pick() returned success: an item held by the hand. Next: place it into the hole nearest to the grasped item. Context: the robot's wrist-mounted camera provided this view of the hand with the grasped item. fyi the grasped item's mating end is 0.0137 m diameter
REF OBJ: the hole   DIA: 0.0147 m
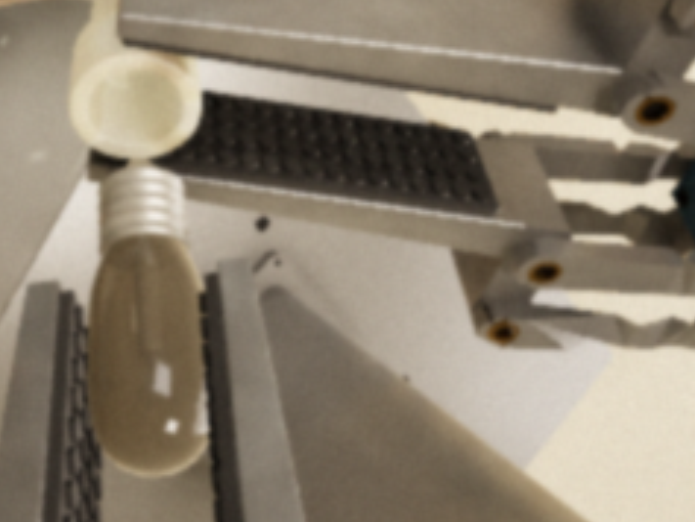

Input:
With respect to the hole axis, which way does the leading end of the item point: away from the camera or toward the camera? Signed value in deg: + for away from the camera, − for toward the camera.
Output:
-15
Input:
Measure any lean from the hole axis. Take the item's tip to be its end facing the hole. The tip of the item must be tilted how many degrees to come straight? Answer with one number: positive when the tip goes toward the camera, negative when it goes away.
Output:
-15°
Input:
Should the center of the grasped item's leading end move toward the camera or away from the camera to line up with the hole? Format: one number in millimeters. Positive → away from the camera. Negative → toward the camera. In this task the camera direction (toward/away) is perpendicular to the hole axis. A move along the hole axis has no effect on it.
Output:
-8.1
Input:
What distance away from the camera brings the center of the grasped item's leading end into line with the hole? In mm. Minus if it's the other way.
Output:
-8.1
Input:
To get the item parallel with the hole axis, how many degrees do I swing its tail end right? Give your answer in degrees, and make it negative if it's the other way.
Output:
-3
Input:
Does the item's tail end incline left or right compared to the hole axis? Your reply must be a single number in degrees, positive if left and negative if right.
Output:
-3
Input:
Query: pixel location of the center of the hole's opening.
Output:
[134, 110]
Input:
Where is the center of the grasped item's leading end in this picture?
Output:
[139, 164]
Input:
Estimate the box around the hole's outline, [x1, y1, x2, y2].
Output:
[87, 71, 182, 146]
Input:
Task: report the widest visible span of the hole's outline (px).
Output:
95 px
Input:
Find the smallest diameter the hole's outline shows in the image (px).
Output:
75 px
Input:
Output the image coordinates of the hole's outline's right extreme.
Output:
[182, 110]
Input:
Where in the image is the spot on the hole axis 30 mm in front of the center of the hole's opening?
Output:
[133, 252]
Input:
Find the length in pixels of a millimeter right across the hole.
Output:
6.2
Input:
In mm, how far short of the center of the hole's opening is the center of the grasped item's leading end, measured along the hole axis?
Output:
3.6 mm
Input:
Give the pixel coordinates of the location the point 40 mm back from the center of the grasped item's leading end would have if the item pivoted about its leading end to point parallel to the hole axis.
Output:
[138, 383]
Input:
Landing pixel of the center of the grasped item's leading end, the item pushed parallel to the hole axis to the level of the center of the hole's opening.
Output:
[139, 149]
